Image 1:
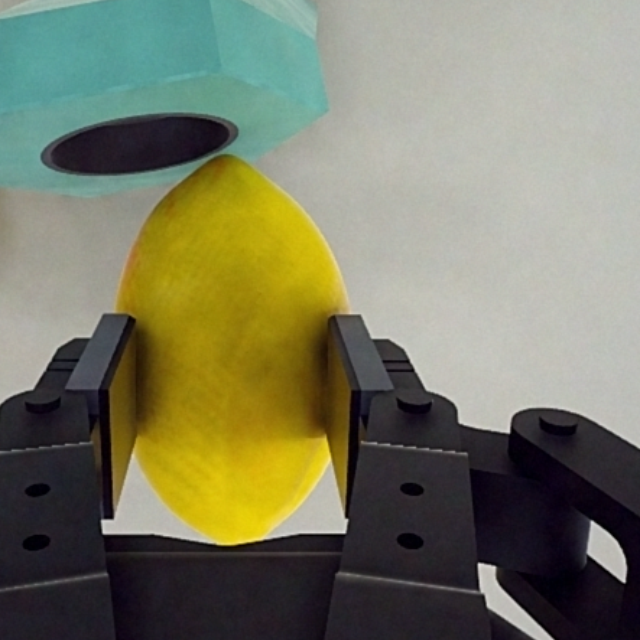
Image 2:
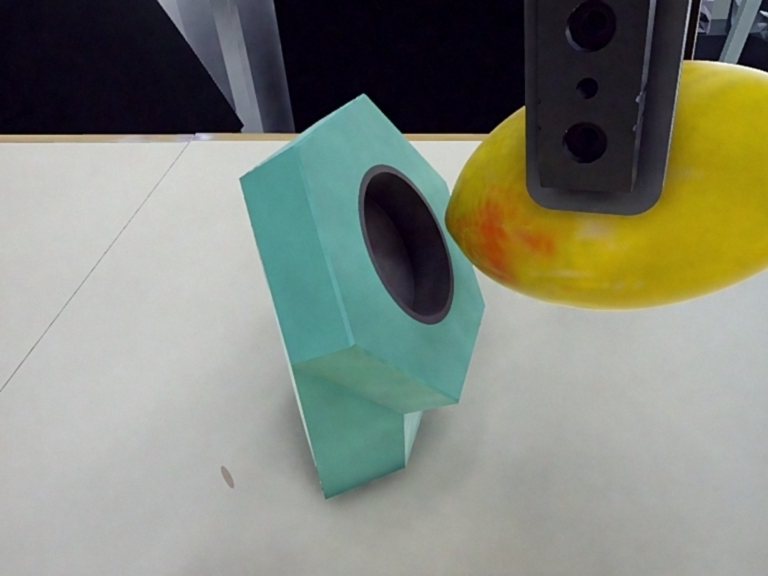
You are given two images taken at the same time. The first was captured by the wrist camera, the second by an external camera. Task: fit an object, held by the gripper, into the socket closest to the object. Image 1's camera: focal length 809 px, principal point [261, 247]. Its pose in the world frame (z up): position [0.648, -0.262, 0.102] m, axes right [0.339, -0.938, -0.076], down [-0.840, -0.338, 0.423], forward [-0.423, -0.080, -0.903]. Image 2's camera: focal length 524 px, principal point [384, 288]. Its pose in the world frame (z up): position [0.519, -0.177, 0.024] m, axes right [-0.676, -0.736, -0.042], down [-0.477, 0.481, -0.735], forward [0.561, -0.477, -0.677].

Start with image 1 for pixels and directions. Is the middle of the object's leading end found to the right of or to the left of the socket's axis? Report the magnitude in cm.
1.64 cm right
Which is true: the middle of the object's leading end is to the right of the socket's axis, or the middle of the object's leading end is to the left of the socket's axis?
right
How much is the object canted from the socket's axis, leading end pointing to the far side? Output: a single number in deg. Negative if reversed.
-10
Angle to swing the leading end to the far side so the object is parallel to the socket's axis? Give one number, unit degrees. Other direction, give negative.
10
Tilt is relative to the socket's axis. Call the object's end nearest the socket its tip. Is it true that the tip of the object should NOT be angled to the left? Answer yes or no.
no
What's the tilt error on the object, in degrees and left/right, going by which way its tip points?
8° right
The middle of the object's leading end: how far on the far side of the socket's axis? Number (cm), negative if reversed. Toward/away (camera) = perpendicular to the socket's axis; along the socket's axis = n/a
0.29
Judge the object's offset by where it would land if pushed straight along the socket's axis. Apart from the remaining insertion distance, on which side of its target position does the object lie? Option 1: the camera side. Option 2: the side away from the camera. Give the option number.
2
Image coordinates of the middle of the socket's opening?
[141, 147]
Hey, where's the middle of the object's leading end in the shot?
[225, 153]
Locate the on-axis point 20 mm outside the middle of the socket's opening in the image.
[157, 244]
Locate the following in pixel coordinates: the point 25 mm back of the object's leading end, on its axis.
[229, 275]
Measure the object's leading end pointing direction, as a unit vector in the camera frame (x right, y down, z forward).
[-0.03, -1.00, -0.02]
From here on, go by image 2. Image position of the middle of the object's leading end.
[446, 222]
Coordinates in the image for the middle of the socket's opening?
[411, 243]
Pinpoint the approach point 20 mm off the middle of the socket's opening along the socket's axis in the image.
[489, 211]
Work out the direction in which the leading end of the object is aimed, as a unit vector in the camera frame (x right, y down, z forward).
[-0.82, 0.08, 0.57]
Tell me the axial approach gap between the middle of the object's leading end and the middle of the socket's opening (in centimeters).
0.33
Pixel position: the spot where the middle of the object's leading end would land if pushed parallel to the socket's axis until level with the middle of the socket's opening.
[435, 227]
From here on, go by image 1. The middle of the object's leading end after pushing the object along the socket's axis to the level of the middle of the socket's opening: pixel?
[222, 138]
